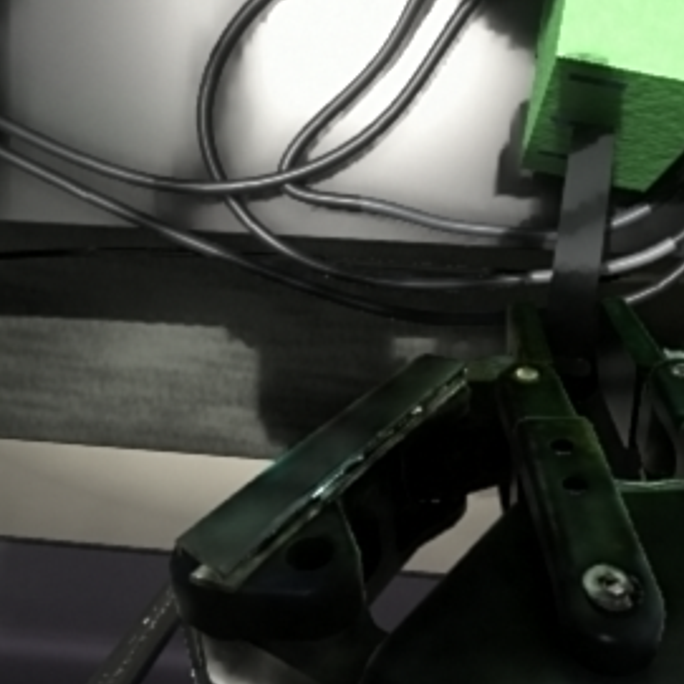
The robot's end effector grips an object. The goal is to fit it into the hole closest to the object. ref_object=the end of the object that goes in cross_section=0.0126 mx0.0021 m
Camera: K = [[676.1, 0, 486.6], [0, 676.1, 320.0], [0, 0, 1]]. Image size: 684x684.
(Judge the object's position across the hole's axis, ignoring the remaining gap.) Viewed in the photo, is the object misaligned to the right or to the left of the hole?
Right
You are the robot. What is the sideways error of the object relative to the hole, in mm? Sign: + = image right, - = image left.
+5.4 mm
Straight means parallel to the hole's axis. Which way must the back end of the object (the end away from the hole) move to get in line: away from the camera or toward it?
Away from the camera
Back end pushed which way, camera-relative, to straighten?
Away from the camera.
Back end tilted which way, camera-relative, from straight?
Toward the camera.
